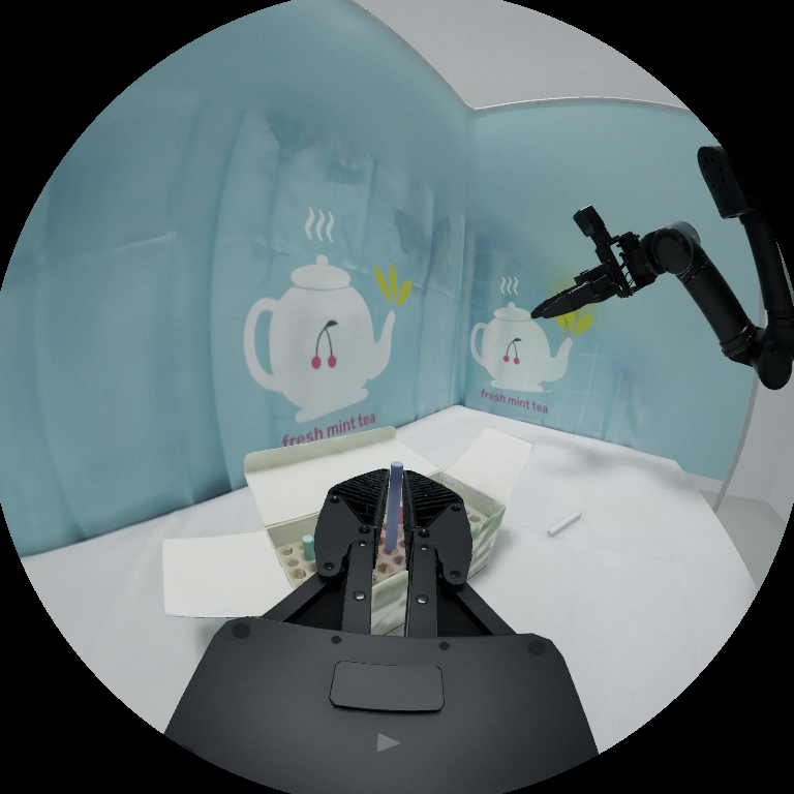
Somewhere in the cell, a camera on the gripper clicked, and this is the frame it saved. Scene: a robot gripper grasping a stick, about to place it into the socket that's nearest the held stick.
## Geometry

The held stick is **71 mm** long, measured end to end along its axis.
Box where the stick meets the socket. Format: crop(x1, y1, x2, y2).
crop(330, 460, 440, 570)
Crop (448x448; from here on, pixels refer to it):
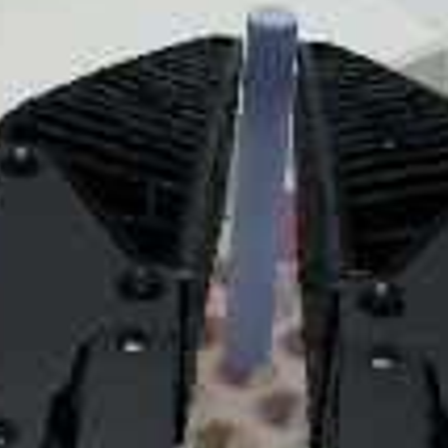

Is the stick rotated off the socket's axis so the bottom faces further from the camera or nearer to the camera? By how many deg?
Nearer, 1.7°

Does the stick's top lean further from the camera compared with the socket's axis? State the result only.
Yes

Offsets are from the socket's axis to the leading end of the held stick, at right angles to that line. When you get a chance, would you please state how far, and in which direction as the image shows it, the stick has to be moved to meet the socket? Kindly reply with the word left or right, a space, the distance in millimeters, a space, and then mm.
right 1.8 mm

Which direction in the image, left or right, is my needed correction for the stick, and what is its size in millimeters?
Right, 1.8 mm

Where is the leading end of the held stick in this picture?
(246, 353)

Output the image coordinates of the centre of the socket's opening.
(254, 371)

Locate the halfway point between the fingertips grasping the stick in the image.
(269, 62)

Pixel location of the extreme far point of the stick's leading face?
(247, 338)

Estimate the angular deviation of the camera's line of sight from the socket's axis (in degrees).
44.2°

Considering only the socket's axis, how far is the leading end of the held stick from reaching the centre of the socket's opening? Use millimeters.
2.0 mm

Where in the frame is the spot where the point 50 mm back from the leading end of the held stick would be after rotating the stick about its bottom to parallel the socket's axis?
(261, 132)

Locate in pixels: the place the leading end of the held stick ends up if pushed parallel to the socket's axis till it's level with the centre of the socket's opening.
(245, 361)

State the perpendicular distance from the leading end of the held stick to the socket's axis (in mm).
3.2 mm
